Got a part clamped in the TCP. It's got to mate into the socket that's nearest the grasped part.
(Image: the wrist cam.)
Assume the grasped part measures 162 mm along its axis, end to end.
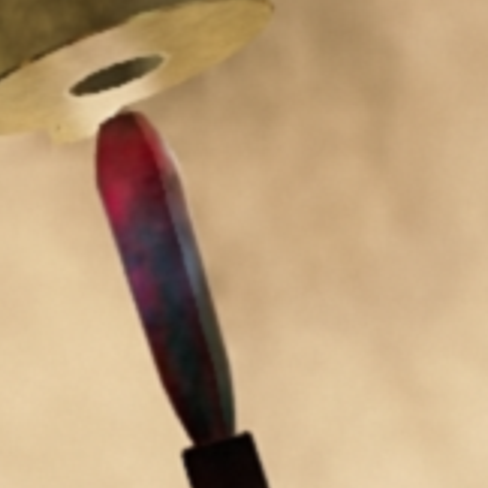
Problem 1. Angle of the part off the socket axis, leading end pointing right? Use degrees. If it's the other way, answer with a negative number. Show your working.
Leading end at [121, 122]
50 mm back along its center line: [197, 375]
If it were straight, that would be at [210, 366]
The difference has a component of 14.8 px left
At about 5.44 px/mm, that's 14.8 / 5.44 = 2.7 mm
Its back end leans asin(2.7 / 50) = 3° that way, so its leading end points right
Answer: 3

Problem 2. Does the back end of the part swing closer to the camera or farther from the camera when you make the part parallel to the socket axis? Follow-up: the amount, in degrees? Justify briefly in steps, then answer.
If it were straight, the part would be seen about 80° from end-on
It's seen about 71° from end-on
Its back end leans 80 - 71 = 9° closer to the camera, so its leading end points farther from the camera
Answer: 9° farther
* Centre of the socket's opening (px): [116, 76]
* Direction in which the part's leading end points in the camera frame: [-0.26, -0.91, 0.33]
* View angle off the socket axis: 77°
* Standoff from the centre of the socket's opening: 8.6 mm
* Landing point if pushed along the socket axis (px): [107, 82]
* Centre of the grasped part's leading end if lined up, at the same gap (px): [131, 116]
